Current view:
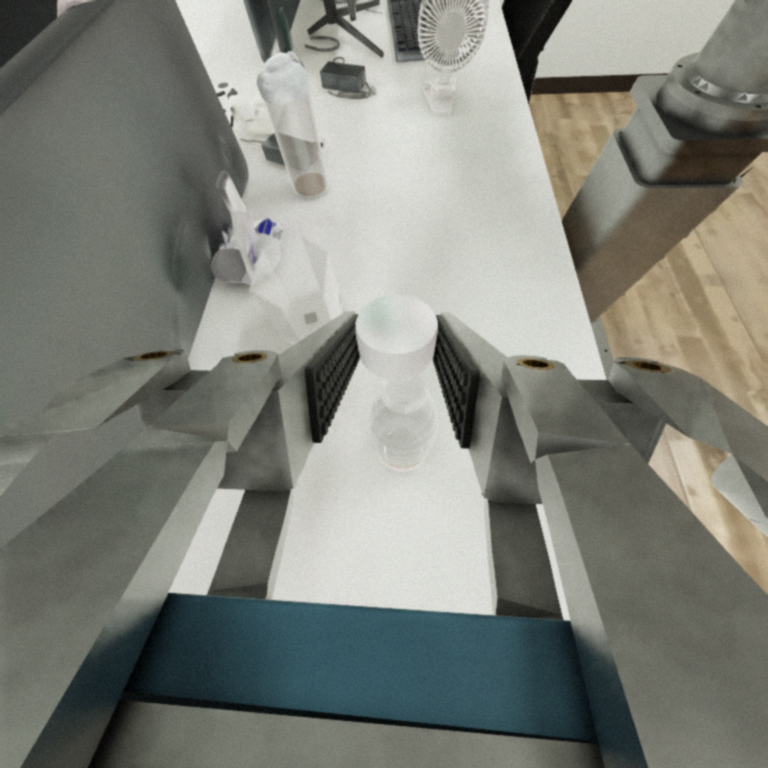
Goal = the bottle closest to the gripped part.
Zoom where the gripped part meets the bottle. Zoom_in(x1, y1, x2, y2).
zoom_in(330, 300, 460, 430)
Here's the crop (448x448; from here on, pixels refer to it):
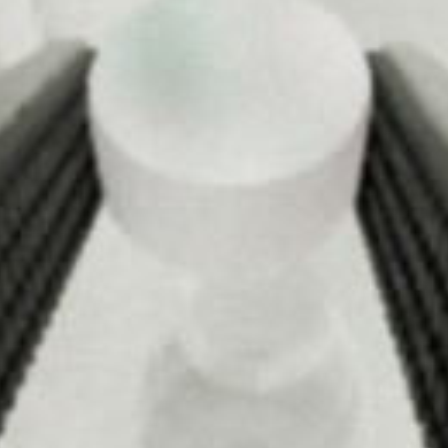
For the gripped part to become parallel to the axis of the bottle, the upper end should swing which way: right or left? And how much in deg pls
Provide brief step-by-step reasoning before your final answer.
Bottom at (228, 177)
10 mm back along its center line: (228, 125)
If it were straight, that would be at (228, 137)
The difference has a component of 0.3 px left
At about 8.21 px/mm, that's 0.3 / 8.21 = 0.0 mm
Its upper end leans asin(0.0 / 10) = 0° that way
So: 0°
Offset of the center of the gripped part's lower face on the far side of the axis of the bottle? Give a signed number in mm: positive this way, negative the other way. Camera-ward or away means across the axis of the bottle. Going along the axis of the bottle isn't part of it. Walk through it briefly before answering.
Bottom at (228, 177), bottle at (256, 287)
Gap along the axis ≈ 36.6 mm
Pushed straight on, it lands at (228, 286)
Its miss has a component of 0.0 px to the far side
Scale that way ≈ 5.6 px/mm
Offset = 0.0 / 5.6 = 0.0 mm
So: 0.0
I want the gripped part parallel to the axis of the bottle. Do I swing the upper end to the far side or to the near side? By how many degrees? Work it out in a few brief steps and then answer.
Bottom at (228, 177)
10 mm back along its center line: (228, 125)
If it were straight, that would be at (228, 137)
The difference has a component of 12.1 px to the far side
At about 7.07 px/mm, that's 12.1 / 7.07 = 1.7 mm
Its upper end leans asin(1.7 / 10) = 10° that way, so its bottom points to the near side
So: 10° to the near side
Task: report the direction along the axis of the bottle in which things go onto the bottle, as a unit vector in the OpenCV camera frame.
[0.04, 0.39, 0.92]
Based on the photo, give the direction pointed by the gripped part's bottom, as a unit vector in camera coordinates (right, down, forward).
[0.03, 0.54, 0.84]
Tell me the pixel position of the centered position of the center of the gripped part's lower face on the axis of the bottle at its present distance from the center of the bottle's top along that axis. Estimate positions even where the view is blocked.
(263, 178)
